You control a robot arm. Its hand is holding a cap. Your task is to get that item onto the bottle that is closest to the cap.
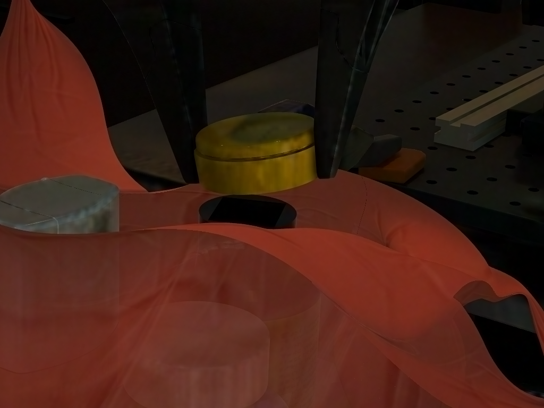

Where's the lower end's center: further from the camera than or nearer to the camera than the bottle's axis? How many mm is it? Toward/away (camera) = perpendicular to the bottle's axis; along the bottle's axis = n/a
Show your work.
Lower end at (261, 173), bottle at (247, 211)
Gap along the axis ≈ 13.3 mm
Pushed straight on, it lands at (260, 213)
Its miss has a component of 1.2 px nearer to the camera
Scale that way ≈ 1.17 px/mm
Offset = 1.2 / 1.17 = 1.0 mm
Final answer: Nearer, 1.0 mm

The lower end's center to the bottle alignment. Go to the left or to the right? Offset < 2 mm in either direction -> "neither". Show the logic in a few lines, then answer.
Lower end at (261, 173), bottle at (247, 211)
Gap along the axis ≈ 13.3 mm
Pushed straight on, it lands at (260, 213)
Its miss has a component of 12.3 px to the right
Scale that way ≈ 3.15 px/mm
Offset = 12.3 / 3.15 = 3.9 mm
Final answer: Left

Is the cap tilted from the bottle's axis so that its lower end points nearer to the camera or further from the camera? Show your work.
If it were straight, the cap would be seen about 70° from end-on
It's seen about 73° from end-on
Its upper end leans 73 - 70 = 3° further from the camera, so its lower end points nearer to the camera
Final answer: Nearer

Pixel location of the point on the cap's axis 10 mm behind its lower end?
(258, 143)

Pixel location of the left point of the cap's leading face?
(199, 180)

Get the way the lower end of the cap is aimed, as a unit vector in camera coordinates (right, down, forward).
[0.11, 0.94, 0.32]

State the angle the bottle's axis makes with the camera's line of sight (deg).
68 degrees

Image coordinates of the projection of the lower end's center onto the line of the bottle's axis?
(249, 172)

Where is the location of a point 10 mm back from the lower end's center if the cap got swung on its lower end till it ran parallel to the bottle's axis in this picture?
(263, 143)

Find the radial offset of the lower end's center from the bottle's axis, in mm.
4.0 mm
